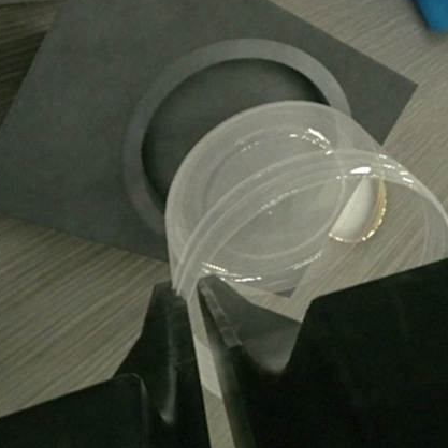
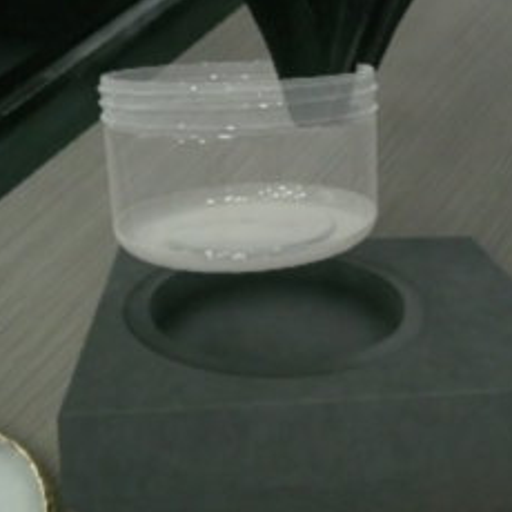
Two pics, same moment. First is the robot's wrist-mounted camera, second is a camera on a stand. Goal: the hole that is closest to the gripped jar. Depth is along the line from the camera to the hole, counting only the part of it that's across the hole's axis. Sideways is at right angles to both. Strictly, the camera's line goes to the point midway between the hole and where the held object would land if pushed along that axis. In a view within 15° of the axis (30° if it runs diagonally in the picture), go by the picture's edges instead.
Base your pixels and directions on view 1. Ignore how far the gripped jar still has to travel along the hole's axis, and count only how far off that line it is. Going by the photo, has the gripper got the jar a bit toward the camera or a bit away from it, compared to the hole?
A bit away from the camera, 9.2 mm.
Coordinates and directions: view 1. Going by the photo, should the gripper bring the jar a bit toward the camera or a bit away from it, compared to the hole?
A bit toward the camera, 9.2 mm.
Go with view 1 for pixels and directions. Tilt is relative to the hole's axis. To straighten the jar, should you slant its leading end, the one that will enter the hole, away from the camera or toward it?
away
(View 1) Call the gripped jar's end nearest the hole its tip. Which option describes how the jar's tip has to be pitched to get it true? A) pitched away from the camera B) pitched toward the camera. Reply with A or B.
A
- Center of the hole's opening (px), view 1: [244, 154]
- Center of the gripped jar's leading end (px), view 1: [275, 193]
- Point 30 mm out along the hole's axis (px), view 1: [261, 191]
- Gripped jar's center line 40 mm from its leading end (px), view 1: [313, 271]
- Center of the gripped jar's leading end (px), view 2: [249, 234]
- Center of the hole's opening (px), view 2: [279, 298]
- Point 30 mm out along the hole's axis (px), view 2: [281, 211]
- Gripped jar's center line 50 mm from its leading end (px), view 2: [241, 76]
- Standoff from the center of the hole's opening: 21.8 mm
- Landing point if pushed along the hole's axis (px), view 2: [249, 296]
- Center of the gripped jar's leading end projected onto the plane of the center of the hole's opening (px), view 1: [261, 167]
